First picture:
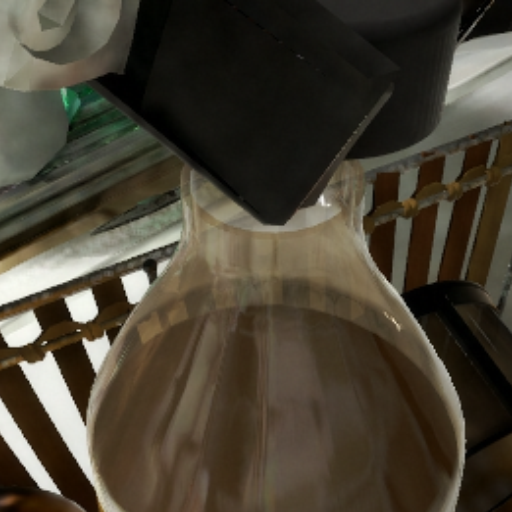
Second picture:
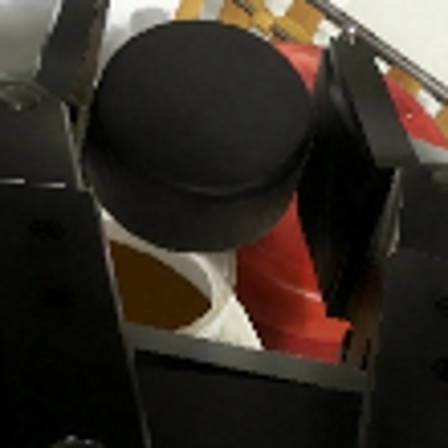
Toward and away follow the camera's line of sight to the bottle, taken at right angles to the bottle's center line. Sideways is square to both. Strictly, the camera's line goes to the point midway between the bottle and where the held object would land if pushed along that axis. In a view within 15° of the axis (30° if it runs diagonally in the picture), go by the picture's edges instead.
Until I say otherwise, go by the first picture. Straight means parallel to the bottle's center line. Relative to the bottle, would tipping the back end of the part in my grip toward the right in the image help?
No
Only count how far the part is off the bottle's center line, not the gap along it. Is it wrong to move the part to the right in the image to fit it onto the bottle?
Yes
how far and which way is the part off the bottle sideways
5.2 mm right
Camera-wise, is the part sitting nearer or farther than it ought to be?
nearer
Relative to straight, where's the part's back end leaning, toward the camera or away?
It's leaning away from the camera.
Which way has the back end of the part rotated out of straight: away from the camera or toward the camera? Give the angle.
Away from the camera, 5°
